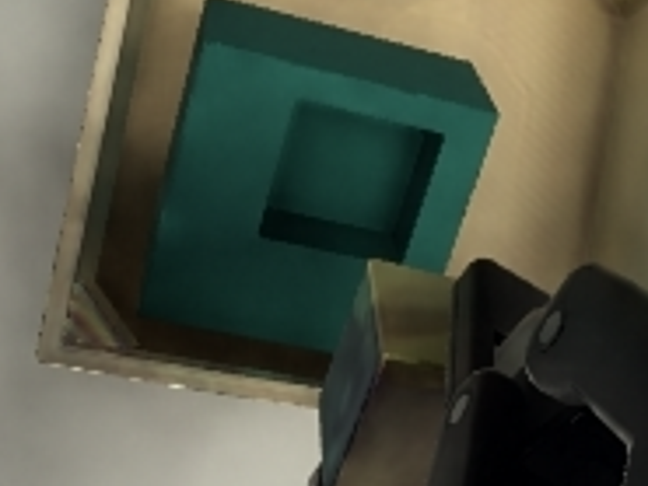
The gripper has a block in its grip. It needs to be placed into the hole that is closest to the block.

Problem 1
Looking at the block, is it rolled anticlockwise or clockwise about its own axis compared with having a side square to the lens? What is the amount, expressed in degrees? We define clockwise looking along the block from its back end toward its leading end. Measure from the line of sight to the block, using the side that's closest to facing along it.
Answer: Clockwise, 28.5°
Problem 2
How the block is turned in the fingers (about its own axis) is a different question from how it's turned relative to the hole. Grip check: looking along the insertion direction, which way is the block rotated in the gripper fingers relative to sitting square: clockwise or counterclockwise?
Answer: Counterclockwise
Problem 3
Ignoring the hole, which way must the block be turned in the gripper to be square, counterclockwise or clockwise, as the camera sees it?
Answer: It must be turned clockwise in the gripper.
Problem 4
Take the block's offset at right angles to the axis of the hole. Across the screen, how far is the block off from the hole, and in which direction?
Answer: 6.4 mm to the right
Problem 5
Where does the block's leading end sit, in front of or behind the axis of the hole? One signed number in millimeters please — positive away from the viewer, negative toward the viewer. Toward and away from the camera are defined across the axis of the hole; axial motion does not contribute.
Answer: 1.8
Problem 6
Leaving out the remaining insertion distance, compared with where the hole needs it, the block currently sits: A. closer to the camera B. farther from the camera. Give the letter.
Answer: B
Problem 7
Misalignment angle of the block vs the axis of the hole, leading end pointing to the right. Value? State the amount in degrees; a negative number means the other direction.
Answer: 2.2
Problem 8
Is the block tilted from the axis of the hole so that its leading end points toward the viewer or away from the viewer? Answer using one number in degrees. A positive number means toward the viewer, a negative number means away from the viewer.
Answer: 1.8
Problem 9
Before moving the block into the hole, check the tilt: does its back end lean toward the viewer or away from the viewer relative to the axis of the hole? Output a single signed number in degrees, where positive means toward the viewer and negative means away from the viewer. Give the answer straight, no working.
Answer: -1.8
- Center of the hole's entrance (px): [350, 185]
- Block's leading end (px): [426, 350]
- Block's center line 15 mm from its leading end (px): [437, 404]
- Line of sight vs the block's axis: 34.2°
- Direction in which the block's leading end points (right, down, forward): [-0.13, -0.48, 0.87]
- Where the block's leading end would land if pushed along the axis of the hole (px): [382, 186]
